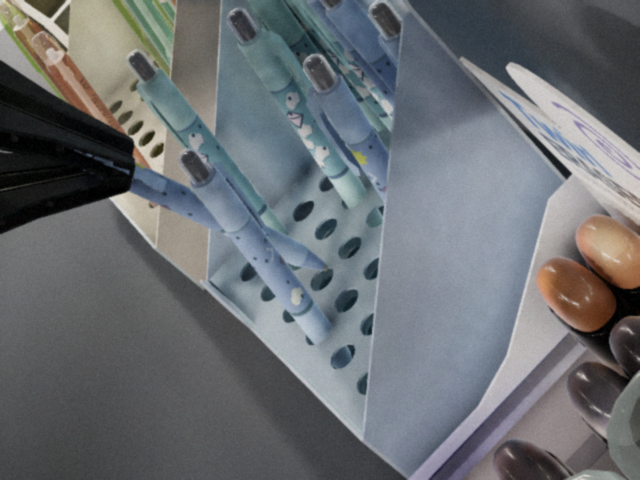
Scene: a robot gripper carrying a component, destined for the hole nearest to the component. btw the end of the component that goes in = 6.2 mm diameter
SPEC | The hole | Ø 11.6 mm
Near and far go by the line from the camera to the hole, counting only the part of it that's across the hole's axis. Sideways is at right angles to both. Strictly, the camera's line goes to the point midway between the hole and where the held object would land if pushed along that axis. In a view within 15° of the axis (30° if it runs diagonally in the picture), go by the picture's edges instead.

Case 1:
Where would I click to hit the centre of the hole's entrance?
[321, 279]
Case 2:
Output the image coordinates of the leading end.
[326, 268]
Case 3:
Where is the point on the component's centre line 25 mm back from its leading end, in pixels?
[278, 245]
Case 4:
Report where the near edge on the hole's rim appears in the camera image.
[328, 284]
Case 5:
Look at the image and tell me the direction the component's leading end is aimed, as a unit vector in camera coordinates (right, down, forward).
[0.78, 0.37, 0.51]
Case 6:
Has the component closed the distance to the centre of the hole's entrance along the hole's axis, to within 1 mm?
Yes
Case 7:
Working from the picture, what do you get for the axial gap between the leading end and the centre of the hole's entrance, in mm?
0.8
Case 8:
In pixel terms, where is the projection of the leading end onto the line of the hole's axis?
[320, 277]
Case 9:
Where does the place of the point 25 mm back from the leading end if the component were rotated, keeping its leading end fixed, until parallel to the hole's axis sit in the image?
[288, 233]
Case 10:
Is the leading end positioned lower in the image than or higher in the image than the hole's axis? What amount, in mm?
4.6 mm higher
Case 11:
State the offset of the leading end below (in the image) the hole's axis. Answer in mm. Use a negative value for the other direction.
-4.6
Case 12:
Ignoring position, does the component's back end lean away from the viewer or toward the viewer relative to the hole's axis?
Away
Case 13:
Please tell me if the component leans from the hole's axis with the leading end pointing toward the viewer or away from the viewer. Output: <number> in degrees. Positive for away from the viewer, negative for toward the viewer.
-2
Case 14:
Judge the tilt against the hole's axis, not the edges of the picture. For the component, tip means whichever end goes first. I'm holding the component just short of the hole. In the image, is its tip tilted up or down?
Up
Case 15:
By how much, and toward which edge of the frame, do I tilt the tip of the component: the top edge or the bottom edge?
14° toward the bottom edge
